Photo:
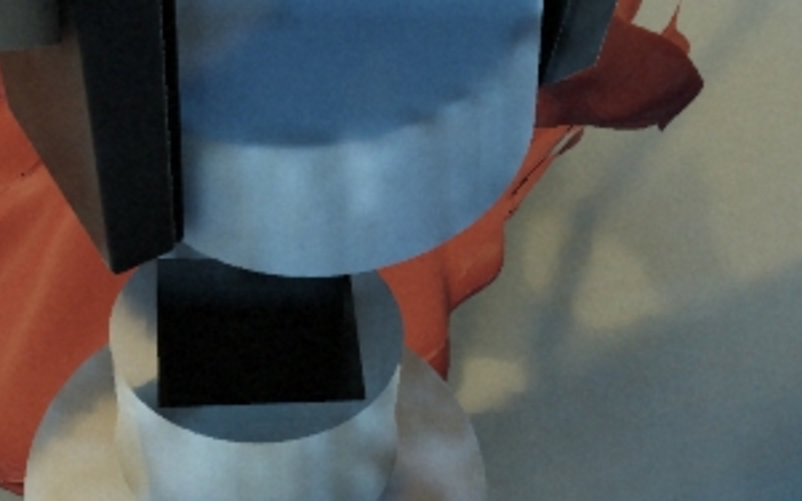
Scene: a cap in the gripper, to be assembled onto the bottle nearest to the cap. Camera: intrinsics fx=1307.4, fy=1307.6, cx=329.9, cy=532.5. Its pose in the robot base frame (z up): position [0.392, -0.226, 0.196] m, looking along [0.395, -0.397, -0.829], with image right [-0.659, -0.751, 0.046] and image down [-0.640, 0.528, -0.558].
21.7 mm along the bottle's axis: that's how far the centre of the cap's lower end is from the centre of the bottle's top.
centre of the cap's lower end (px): [325, 112]
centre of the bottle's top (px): [257, 327]
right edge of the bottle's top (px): [405, 332]
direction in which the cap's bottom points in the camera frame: [0.09, 0.47, 0.88]
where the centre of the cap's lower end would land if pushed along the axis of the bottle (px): [317, 276]

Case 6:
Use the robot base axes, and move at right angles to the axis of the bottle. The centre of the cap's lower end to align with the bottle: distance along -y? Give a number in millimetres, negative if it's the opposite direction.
-9.8

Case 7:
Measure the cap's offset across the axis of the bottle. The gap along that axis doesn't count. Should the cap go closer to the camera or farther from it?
Closer

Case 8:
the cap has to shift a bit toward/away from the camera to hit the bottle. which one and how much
toward, 7.7 mm

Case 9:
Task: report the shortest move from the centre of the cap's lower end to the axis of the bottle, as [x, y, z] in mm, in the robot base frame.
[-1.7, 9.8, 0.0]

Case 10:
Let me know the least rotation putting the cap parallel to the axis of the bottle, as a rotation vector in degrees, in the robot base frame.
[10, 0, 0]

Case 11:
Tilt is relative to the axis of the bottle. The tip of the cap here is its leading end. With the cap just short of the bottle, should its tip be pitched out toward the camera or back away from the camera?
Out toward the camera

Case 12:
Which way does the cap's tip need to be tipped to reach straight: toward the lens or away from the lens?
Toward the lens, by 6.1°.

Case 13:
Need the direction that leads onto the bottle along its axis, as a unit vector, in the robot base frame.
[0.00, 0.00, -1.00]

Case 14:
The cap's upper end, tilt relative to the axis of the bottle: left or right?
left

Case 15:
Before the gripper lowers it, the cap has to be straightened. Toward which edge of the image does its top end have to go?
Right

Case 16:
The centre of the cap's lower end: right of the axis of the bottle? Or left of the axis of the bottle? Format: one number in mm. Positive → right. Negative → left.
6.2
